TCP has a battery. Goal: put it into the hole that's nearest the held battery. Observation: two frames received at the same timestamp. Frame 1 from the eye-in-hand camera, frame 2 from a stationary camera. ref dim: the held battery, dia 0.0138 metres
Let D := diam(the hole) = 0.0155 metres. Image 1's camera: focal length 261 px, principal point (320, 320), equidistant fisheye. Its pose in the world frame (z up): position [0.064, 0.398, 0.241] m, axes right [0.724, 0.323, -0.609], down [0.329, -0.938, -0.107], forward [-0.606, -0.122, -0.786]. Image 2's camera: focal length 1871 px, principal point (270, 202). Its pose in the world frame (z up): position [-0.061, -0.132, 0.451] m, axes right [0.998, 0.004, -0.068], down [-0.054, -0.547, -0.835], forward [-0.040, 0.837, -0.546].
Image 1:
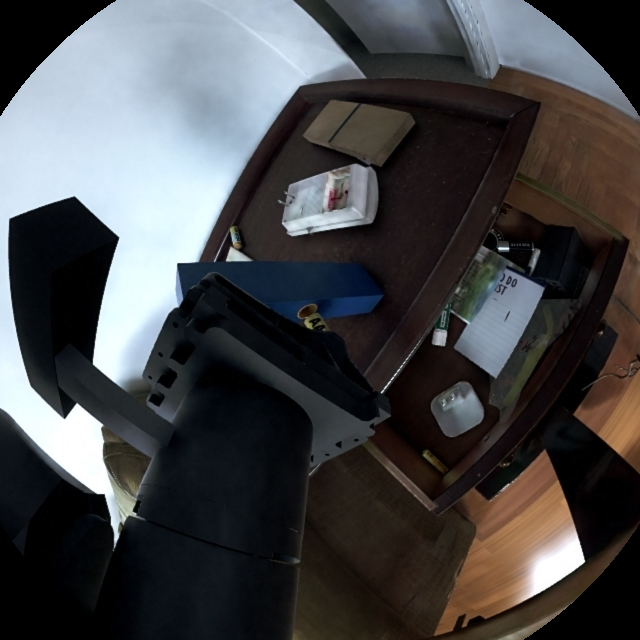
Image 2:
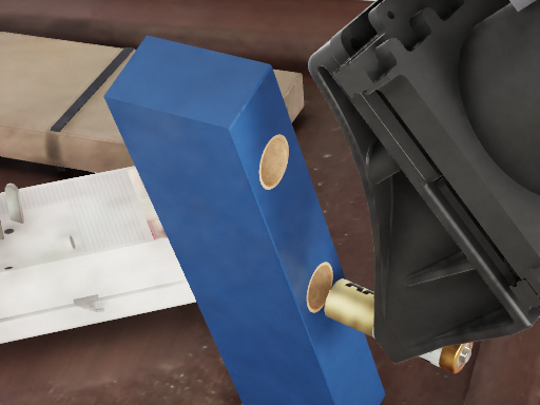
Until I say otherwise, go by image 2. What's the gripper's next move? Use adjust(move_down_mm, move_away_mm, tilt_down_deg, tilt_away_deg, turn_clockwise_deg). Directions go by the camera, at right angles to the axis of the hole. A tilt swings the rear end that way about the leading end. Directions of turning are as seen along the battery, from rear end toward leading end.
adjust(-1.8, -0.6, -7, -4, 0)
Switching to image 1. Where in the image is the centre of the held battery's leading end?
(311, 317)
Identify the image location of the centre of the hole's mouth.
(307, 311)
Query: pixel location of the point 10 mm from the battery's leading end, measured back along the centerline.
(318, 327)
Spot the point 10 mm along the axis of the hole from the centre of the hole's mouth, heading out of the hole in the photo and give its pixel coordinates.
(313, 321)
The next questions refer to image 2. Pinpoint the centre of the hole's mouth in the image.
(319, 287)
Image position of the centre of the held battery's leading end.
(334, 297)
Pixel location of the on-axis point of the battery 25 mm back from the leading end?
(399, 326)
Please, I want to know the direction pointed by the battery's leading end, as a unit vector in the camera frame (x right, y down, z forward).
[-0.84, -0.36, 0.40]
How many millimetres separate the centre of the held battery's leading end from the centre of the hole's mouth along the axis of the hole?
5.8 mm
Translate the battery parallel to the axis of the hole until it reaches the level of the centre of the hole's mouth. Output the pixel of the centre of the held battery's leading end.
(319, 292)
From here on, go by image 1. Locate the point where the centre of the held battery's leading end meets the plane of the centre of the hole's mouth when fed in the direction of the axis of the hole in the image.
(308, 312)
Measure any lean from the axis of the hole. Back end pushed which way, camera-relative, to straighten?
Toward the camera.
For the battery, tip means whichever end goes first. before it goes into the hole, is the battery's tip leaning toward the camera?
yes
